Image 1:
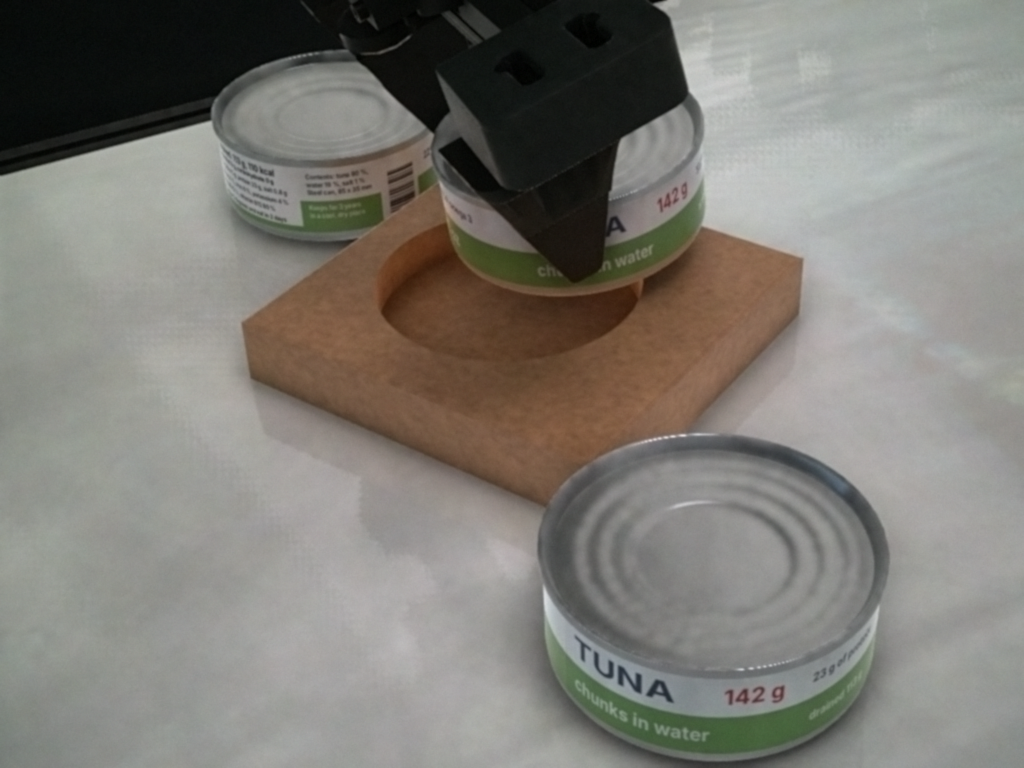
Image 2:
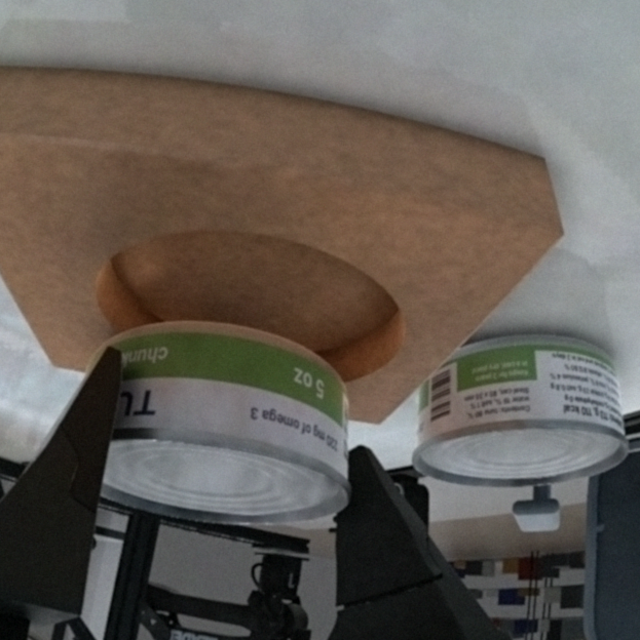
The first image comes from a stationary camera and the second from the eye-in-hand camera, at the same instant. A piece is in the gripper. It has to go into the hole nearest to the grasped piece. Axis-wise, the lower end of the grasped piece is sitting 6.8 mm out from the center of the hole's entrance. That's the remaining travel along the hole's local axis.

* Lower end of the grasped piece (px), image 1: (578, 223)
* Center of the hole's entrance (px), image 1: (508, 281)
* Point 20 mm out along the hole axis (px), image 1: (505, 227)
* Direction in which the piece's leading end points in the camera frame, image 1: [0.14, 0.76, 0.63]
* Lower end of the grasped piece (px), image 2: (217, 387)
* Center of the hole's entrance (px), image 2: (247, 328)
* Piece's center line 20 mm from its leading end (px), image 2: (209, 446)
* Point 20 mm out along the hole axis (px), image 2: (235, 396)
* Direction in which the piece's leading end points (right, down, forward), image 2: [0.10, -0.84, 0.53]
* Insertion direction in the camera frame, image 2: [0.16, -0.88, 0.45]
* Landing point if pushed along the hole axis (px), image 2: (221, 368)
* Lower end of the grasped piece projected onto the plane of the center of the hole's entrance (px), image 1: (578, 241)

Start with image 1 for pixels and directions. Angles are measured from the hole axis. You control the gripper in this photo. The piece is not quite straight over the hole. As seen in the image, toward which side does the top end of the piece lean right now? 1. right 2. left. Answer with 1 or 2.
2

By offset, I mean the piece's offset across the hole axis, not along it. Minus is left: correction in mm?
-23.0 mm

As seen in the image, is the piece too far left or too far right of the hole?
Too far right

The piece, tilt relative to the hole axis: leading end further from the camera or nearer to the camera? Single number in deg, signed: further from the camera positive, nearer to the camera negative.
3

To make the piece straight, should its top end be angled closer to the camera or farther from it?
It should be angled farther from the camera.

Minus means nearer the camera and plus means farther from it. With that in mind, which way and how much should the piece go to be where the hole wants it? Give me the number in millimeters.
-22.0 mm

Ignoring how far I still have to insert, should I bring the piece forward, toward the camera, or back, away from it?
I should bring it forward.

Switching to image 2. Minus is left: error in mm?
-5.5 mm

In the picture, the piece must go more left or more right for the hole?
More right
